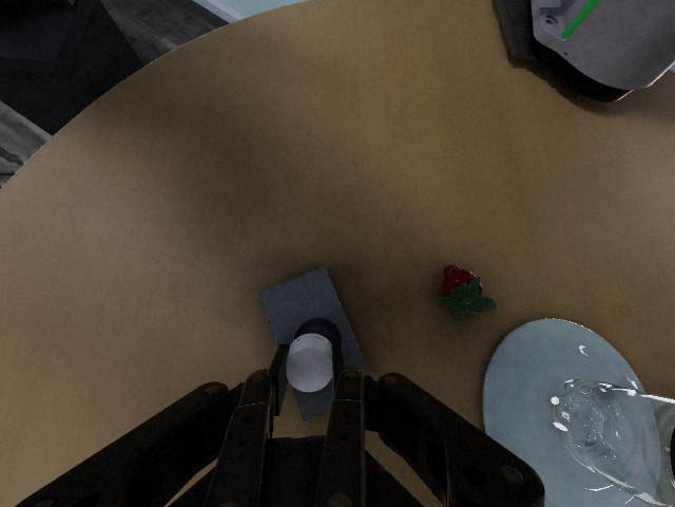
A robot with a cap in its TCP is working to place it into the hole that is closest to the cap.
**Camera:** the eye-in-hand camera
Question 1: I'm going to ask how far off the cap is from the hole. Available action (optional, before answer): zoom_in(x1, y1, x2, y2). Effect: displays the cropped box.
zoom_in(260, 270, 400, 410)
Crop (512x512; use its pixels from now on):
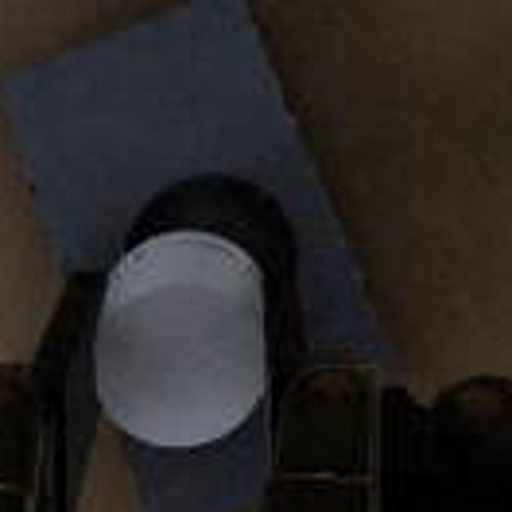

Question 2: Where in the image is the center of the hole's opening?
(212, 271)

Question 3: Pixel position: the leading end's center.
(186, 311)

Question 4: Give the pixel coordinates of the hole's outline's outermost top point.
(214, 174)

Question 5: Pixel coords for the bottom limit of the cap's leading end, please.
(185, 389)

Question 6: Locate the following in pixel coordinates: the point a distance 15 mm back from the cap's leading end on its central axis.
(180, 360)

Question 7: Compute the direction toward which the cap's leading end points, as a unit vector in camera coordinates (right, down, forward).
[-0.05, -0.11, 0.99]

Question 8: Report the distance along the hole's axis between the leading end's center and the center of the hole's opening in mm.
Can't tell exactly when looking along the axis: roughly 0 to 11 mm. A side view would help.

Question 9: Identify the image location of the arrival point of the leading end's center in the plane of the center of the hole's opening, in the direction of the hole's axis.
(186, 305)

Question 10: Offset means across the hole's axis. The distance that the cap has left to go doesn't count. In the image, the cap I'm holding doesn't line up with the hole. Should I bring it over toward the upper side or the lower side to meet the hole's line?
upper

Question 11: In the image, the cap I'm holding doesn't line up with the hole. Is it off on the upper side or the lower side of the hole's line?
lower

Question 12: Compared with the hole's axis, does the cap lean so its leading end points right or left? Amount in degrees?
Right, 3°

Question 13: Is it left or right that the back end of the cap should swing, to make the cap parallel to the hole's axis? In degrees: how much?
Right, 3°

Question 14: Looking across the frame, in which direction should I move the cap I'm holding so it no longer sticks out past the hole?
To the right.

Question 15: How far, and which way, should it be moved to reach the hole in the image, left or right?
4.8 mm right

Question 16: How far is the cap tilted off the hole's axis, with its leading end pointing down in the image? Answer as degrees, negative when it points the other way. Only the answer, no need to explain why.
-21

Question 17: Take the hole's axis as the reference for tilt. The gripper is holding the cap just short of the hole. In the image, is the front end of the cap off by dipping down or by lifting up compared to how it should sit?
up
